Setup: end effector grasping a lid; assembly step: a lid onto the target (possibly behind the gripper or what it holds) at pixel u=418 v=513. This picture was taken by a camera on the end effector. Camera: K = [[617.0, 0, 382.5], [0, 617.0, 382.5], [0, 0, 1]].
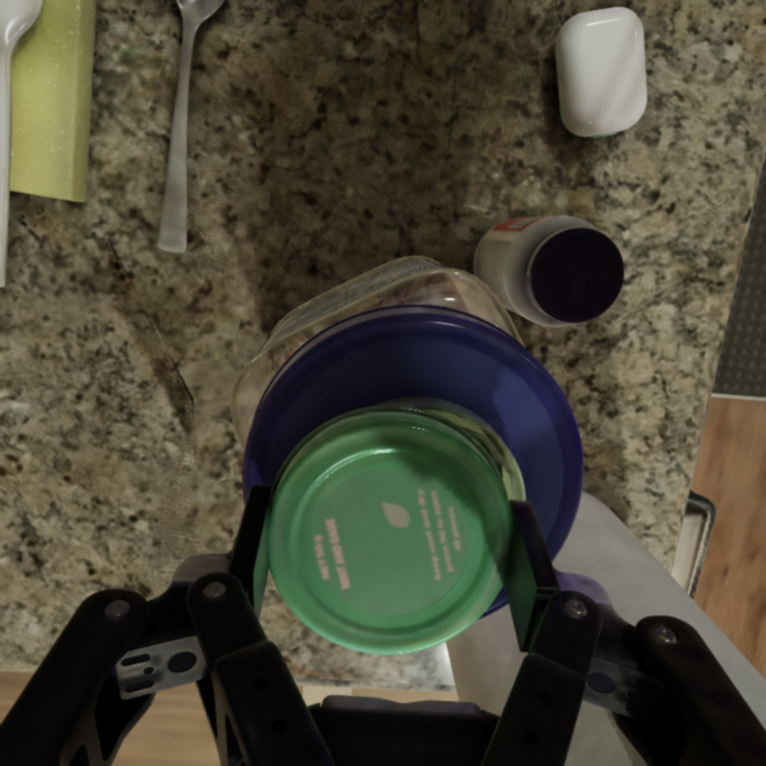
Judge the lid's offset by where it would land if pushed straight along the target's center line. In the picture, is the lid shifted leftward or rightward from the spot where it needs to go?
It's shifted leftward.
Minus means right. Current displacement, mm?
9.4 mm
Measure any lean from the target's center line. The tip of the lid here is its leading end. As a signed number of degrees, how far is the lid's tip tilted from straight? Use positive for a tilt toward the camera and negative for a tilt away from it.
-4°
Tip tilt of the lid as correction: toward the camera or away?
As correction, the tip should be tilted 4° toward the camera.
